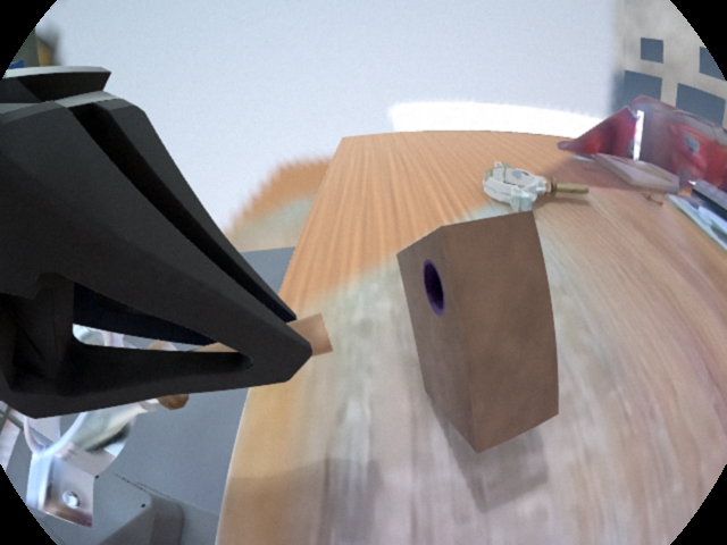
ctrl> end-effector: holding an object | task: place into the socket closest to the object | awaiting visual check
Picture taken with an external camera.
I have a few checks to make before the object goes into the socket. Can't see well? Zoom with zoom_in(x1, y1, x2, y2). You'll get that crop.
zoom_in(270, 180, 480, 390)
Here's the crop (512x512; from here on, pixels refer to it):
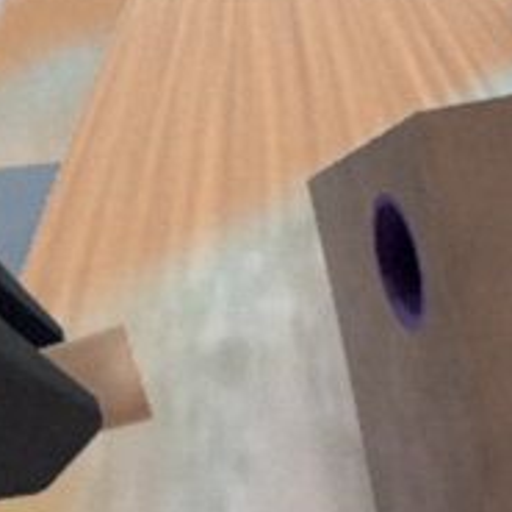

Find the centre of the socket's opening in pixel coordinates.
x=397, y=263

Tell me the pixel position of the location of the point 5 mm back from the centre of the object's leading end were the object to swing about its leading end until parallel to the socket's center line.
x=96, y=379

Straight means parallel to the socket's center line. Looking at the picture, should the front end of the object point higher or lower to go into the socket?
lower

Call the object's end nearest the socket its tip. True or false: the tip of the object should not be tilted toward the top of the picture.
True

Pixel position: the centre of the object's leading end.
x=138, y=370

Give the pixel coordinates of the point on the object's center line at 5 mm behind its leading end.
x=97, y=383

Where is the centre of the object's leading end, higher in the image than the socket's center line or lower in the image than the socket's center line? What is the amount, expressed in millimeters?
Lower, 5.2 mm

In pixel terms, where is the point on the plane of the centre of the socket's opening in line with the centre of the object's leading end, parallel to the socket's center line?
x=403, y=306

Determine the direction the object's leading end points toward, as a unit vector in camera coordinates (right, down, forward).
[0.94, -0.29, 0.17]

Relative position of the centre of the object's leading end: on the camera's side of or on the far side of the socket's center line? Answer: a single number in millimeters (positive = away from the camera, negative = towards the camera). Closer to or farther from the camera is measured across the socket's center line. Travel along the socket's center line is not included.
1.5

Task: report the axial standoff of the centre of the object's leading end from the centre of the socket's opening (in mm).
31.8 mm
